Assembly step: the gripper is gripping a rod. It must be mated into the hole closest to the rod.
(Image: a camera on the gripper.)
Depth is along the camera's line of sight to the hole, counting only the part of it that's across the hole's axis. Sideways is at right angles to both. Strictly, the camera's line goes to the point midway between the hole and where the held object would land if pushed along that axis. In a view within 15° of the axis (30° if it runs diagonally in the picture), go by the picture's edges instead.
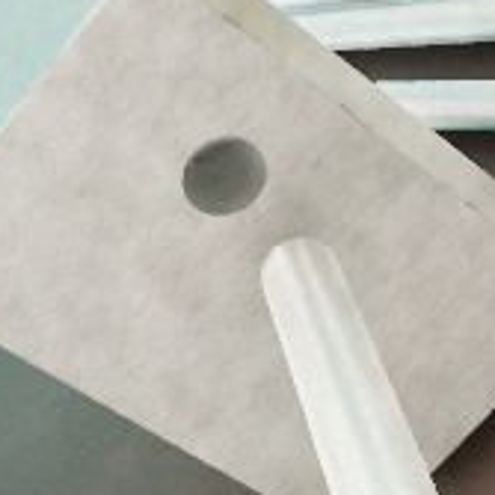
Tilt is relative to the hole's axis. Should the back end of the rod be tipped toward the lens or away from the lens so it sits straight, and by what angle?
Away from the lens, 9.9°

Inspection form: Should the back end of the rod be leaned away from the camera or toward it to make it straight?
The back end should be leaned 9.9° away from the camera.

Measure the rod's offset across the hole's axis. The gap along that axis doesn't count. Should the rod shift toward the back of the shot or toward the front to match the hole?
Toward the front

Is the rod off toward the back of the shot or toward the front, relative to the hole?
Toward the back

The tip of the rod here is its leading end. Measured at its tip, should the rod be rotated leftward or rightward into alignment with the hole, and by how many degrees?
Leftward, 3.1°

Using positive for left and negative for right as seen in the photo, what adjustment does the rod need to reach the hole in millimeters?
+3 mm

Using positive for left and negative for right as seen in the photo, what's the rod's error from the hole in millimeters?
-3 mm

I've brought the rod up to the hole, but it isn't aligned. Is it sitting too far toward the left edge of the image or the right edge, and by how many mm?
The right edge, 3 mm
